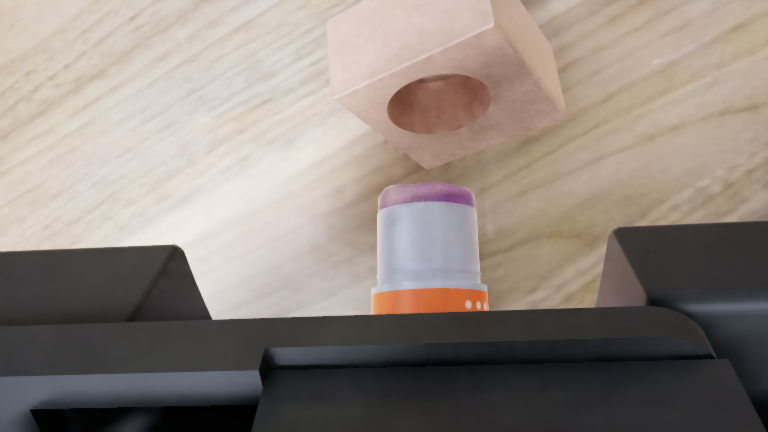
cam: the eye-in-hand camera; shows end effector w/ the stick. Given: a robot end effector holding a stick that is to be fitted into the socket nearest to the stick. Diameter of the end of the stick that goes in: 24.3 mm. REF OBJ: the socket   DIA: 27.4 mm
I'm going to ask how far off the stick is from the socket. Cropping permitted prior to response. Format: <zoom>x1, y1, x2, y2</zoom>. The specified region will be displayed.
<zoom>250, 0, 610, 360</zoom>
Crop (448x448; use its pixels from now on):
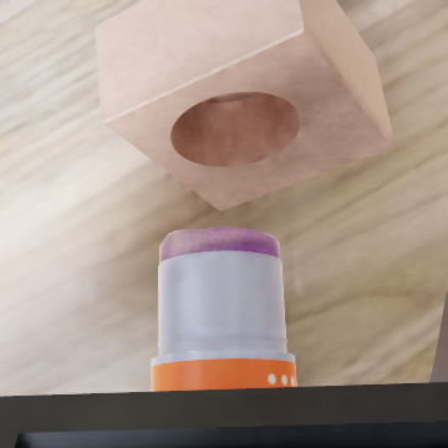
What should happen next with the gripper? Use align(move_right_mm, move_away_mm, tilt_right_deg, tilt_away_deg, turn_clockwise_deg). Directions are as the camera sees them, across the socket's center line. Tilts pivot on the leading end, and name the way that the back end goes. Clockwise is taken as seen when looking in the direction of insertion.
align(6.3, 0.8, 5, -12, 0)
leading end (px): (218, 237)
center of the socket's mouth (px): (235, 131)
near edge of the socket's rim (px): (231, 92)
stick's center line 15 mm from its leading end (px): (220, 312)
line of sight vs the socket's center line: 57°
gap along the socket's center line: 24.4 mm
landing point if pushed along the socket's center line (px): (205, 133)
